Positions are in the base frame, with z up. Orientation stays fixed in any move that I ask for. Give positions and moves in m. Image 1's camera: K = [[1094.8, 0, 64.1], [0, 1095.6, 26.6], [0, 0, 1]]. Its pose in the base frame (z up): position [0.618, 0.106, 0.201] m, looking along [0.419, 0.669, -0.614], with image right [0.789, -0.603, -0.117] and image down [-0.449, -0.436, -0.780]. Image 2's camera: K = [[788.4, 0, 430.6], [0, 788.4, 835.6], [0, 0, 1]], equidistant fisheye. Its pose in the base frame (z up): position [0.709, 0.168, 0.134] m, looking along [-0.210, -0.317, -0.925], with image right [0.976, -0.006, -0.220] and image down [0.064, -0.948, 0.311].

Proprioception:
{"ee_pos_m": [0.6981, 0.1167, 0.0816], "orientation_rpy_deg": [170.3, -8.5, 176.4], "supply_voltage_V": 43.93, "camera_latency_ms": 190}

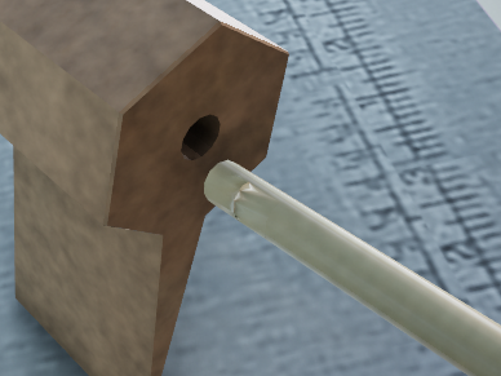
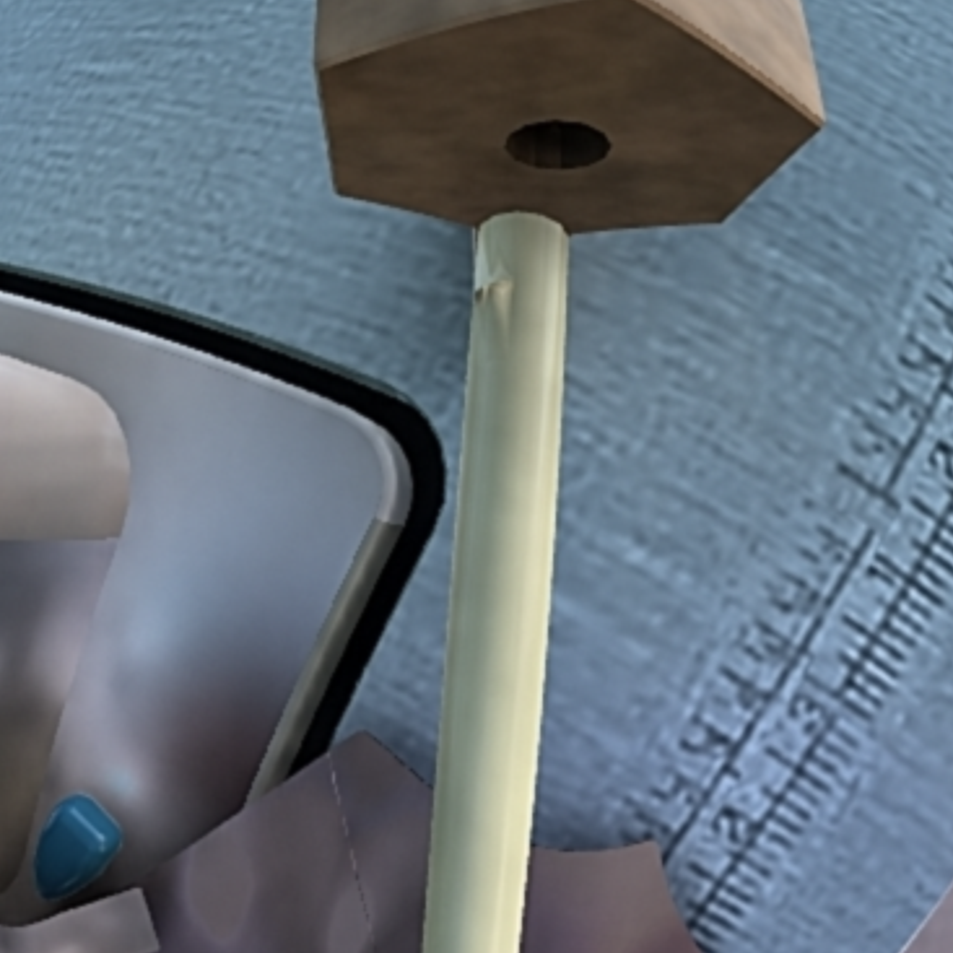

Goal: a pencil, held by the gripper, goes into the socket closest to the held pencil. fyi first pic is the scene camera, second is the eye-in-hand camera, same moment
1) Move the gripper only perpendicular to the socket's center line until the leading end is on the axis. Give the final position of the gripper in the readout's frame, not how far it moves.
[0.7015, 0.1167, 0.0832]
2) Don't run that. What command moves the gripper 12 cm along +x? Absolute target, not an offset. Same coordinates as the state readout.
[0.8181, 0.1167, 0.0816]
